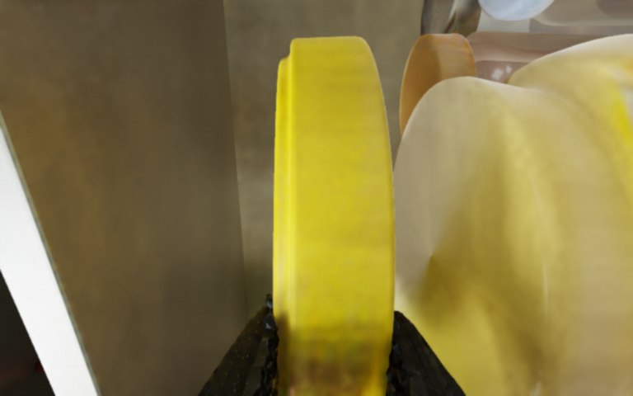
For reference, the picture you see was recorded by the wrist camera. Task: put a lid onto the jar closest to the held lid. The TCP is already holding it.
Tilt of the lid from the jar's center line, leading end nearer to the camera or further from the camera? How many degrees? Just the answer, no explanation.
1° nearer
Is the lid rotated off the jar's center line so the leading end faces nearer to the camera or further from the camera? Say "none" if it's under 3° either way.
none
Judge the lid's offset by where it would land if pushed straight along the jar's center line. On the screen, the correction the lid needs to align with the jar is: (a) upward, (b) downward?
(b) downward
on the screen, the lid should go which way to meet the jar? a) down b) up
a
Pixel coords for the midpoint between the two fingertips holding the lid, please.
[329, 321]
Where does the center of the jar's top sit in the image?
[427, 259]
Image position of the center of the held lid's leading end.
[347, 232]
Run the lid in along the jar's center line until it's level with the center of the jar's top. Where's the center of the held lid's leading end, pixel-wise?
[421, 231]
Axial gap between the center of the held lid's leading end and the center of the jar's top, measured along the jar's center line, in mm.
24.7 mm
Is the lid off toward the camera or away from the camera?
away from the camera
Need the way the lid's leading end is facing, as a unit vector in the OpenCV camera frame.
[1.00, 0.00, 0.06]
